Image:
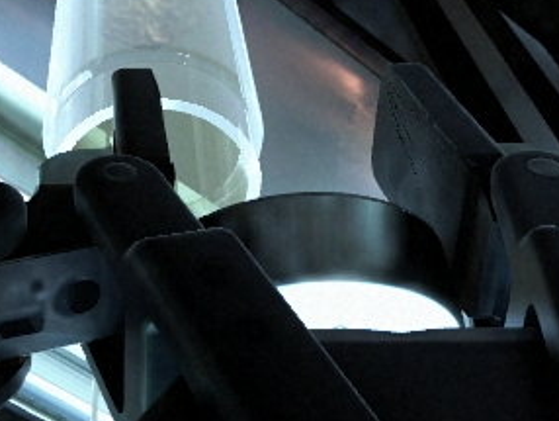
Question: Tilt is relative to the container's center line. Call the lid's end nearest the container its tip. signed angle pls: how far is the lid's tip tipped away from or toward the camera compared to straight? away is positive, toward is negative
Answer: -16.6°
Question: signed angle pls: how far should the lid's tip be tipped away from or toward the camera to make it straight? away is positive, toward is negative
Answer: +16.6°
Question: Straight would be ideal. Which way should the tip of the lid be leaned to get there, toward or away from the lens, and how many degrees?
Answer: Away from the lens, 16.6°
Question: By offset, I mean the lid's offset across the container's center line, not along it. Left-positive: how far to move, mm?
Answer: 20.6 mm
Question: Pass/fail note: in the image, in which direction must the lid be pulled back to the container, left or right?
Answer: Left
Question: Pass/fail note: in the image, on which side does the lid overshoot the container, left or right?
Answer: Right
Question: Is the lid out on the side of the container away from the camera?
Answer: No
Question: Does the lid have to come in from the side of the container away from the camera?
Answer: No
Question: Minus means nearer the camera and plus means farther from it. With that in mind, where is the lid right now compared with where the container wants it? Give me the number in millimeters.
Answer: -2.0 mm
